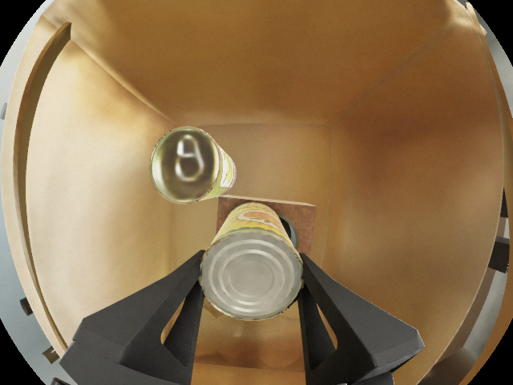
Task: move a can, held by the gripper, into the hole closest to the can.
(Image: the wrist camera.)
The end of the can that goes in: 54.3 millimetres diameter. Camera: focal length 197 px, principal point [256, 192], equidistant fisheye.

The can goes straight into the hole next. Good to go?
No. Tilt the can's rear end 4 degrees up in the image, pivoting on its leading end. Shift the can 14 mm right and 13 mm down in the image. Then push it straight in.
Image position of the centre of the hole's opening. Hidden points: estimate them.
[267, 242]
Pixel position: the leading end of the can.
[253, 231]
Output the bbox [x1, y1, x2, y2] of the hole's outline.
[238, 214, 295, 268]
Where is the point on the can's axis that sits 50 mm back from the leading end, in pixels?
[252, 252]
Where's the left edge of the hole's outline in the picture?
[238, 242]
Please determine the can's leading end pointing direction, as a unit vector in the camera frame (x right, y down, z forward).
[-0.01, -0.10, 1.00]
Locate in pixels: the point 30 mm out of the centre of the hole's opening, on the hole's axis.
[268, 252]
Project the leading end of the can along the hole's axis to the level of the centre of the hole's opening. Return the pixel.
[253, 229]
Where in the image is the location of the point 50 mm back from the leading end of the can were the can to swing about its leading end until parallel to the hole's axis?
[250, 247]
